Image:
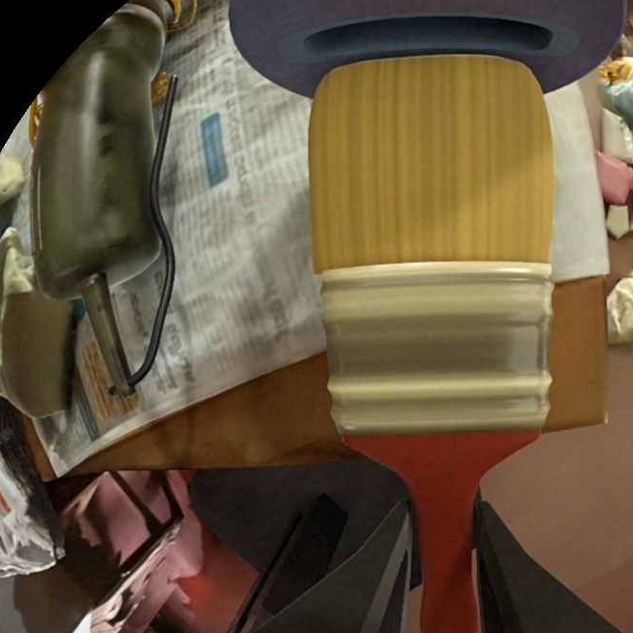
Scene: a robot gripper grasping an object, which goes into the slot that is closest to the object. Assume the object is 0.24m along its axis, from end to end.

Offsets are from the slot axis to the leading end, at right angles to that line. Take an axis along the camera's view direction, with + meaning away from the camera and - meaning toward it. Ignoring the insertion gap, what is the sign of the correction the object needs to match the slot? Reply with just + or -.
-

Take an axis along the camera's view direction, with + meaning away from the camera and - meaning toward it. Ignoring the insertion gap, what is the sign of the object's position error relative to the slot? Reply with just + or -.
+
